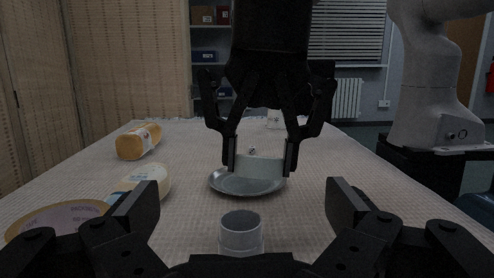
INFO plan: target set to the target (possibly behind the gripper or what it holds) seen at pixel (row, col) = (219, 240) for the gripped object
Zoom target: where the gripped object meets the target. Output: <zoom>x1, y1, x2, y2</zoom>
<zoom>220, 130, 360, 270</zoom>
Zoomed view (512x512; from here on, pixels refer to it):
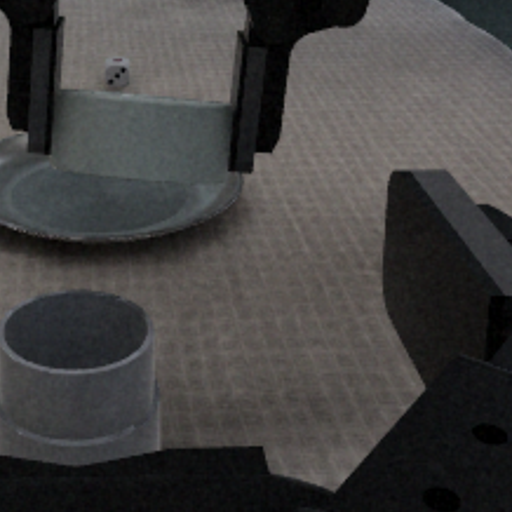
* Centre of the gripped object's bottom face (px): (138, 172)
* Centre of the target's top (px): (75, 328)
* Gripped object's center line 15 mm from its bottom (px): (142, 120)
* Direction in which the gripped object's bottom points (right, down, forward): [-0.09, 1.00, -0.04]
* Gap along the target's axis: 0.0415 m
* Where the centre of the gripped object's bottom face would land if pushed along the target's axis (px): (137, 300)

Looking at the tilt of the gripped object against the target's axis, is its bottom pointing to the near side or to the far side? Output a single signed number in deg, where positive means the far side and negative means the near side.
-18

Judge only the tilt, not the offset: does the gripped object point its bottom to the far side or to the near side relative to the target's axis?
Near side

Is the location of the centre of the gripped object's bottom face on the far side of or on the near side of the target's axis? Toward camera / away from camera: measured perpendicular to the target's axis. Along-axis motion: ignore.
Far side

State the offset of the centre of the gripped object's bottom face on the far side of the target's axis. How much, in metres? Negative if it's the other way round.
0.0154

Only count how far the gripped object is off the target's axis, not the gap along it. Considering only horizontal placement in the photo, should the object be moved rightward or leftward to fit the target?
It should be moved leftward.

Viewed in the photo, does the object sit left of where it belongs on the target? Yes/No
No
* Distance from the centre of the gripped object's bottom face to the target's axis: 0.0238 m
